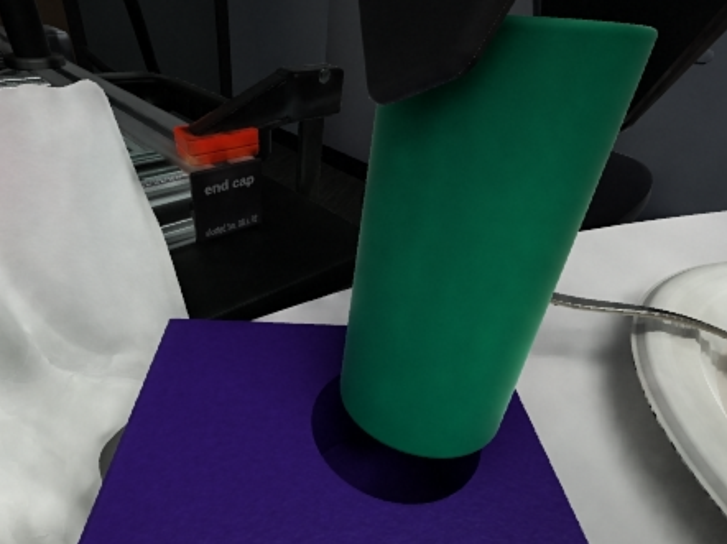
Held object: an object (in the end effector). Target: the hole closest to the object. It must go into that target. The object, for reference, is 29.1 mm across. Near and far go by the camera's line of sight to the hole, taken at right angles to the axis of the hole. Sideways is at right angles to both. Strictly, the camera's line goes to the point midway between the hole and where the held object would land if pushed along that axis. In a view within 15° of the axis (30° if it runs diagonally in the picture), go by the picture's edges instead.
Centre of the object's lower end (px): (417, 396)
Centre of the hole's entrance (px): (394, 423)
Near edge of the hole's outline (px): (373, 497)
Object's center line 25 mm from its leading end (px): (448, 276)
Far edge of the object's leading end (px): (428, 352)
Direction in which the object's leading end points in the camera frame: [-0.06, 0.85, 0.53]
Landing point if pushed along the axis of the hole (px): (415, 402)
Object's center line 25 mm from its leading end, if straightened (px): (448, 284)

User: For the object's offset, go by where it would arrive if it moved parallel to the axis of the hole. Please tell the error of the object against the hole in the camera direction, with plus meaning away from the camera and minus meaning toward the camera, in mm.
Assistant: +7 mm

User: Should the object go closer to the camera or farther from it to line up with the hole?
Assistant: Closer

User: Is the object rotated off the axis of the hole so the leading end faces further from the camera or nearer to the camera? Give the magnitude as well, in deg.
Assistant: Nearer, 6 deg

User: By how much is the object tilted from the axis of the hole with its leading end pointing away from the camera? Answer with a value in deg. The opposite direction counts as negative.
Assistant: -6
